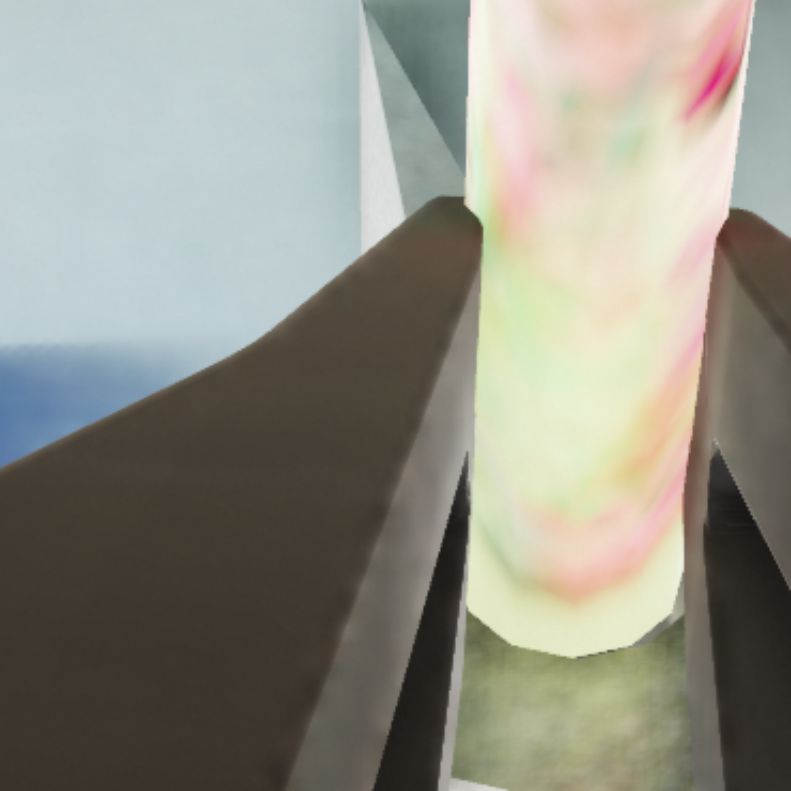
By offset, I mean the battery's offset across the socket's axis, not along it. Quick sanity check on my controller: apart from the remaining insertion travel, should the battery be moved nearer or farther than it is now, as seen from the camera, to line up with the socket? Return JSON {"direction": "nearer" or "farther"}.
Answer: {"direction": "farther"}
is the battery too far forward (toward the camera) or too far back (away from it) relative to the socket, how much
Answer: too far forward, 3 mm
